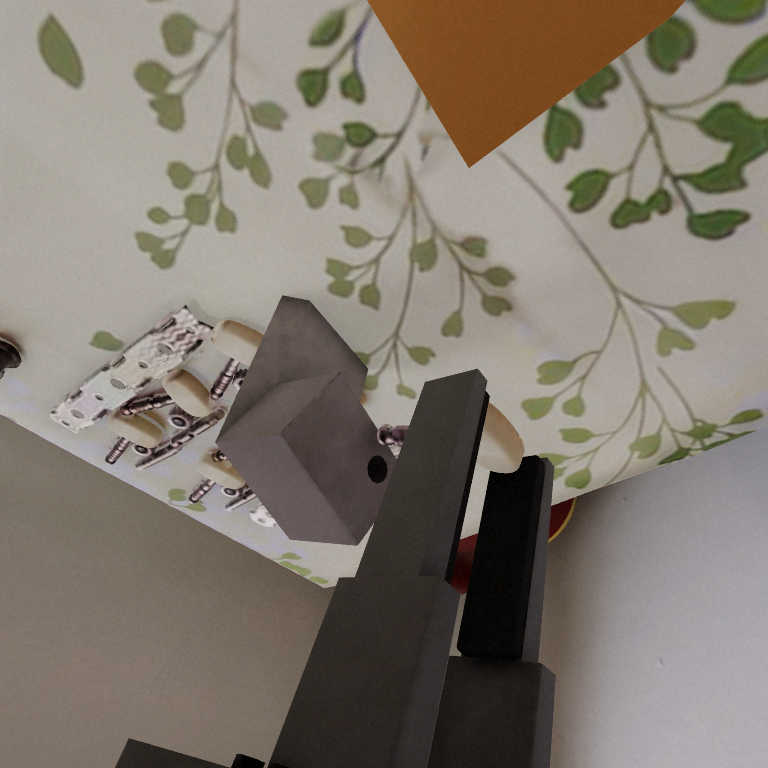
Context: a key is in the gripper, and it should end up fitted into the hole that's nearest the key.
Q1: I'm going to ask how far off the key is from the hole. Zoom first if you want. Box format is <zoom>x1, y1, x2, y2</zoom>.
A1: <zoom>330, 350, 490, 510</zoom>
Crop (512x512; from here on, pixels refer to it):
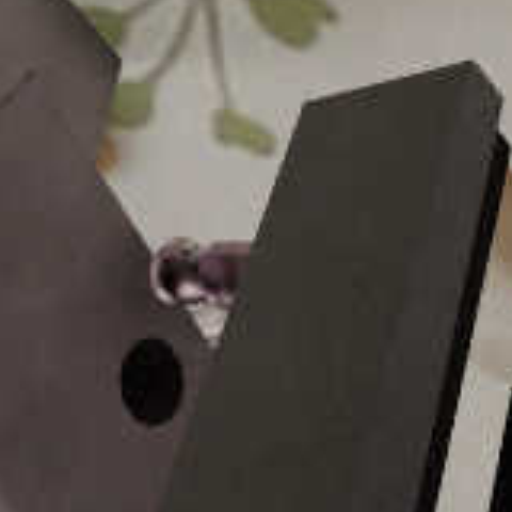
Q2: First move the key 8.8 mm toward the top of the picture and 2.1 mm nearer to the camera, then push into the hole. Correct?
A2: Not yet. That move goes the wrong way. Tilt the key's tail end 4° toward the top of the picture, pivoting on its leading end. Move the key 8.8 mm toward the bottom of the picture and 2.1 mm nearer to the camera. Then guide it straight in.
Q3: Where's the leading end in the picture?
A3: [171, 273]
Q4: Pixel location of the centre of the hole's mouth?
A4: [152, 382]
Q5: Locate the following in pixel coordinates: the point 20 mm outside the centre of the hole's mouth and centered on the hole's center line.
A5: [339, 374]
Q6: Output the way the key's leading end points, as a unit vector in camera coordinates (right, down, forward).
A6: [-0.71, 0.06, 0.70]
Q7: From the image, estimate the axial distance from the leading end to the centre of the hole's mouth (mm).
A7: 0.9 mm
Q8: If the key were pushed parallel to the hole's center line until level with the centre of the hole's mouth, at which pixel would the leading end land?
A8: [163, 273]
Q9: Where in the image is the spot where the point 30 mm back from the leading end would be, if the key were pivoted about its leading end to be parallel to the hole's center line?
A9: [465, 245]
